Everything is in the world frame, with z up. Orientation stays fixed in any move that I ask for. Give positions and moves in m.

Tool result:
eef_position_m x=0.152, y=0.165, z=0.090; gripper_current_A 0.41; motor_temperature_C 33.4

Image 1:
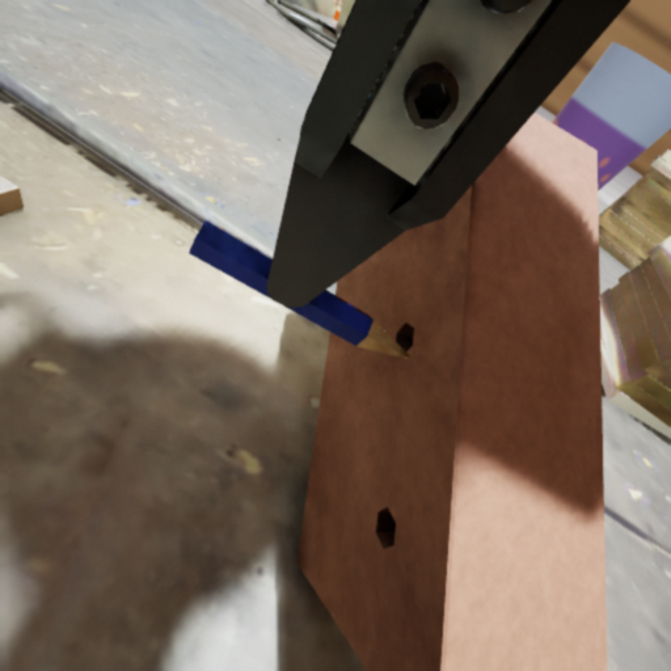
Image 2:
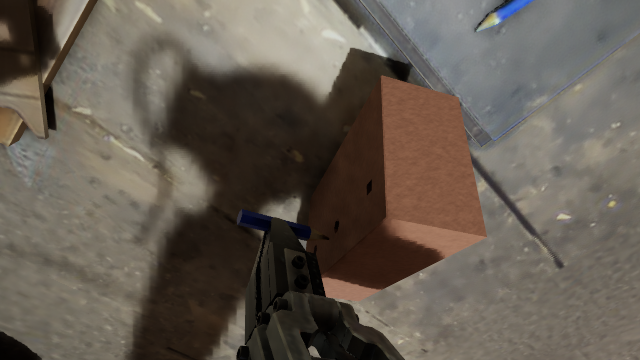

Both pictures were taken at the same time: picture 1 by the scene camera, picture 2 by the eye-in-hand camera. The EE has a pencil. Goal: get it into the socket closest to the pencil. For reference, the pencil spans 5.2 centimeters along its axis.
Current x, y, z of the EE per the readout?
x=0.152, y=0.165, z=0.090
